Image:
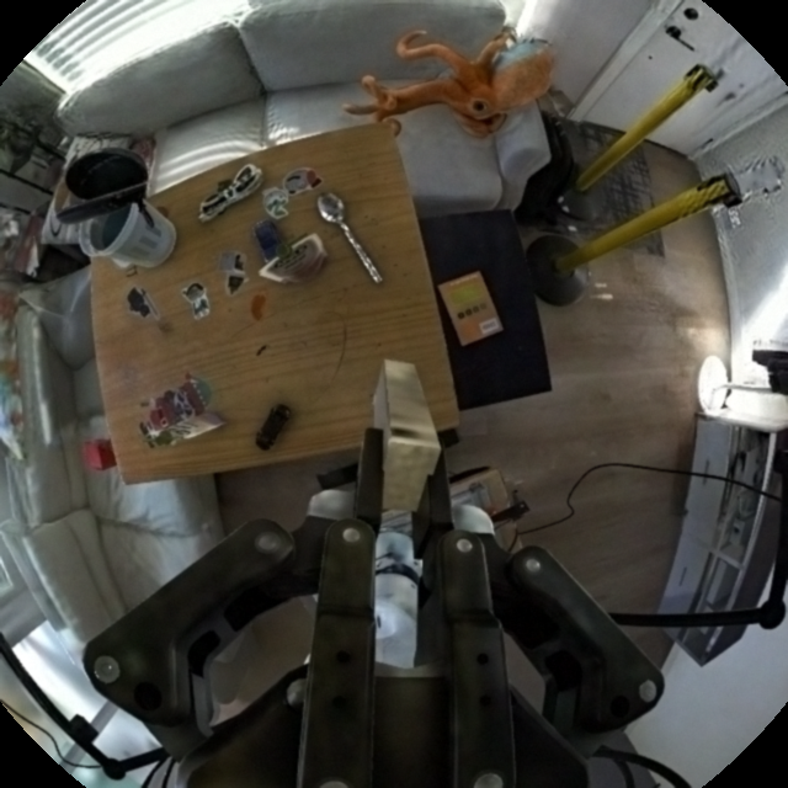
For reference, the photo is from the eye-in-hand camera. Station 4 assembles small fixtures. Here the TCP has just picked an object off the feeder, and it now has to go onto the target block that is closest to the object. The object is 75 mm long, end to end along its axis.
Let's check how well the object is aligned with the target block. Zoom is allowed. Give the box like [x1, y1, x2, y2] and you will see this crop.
[270, 280, 530, 540]
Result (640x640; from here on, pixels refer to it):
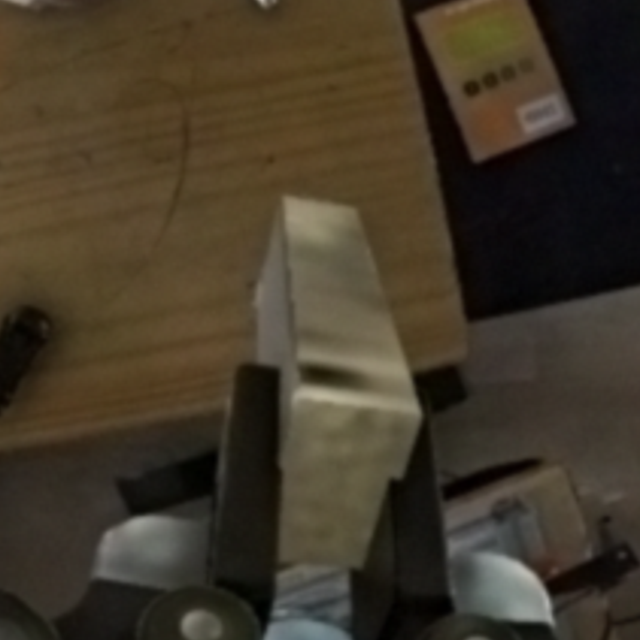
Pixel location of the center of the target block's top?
(304, 257)
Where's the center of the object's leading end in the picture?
(305, 259)
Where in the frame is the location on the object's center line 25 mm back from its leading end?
(313, 314)
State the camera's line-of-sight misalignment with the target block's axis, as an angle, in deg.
3
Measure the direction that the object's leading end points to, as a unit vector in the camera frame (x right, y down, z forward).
[-0.05, -0.40, 0.91]
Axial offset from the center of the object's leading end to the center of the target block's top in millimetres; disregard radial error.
Unclear when looking along the axis: roughly 0 to 11 mm. A look from the side would settle it.
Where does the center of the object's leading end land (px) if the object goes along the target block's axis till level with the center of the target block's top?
(305, 257)
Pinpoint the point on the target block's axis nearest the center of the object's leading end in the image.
(304, 258)
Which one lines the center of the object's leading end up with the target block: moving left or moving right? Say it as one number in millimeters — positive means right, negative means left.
-0.2
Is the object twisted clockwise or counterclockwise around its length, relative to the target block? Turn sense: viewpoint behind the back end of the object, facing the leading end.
counterclockwise
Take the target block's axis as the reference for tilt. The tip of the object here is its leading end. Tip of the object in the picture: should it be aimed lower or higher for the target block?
lower
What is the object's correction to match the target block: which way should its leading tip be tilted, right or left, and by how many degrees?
Right, 2 degrees
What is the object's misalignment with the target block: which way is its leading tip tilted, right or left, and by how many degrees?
Left, 2 degrees
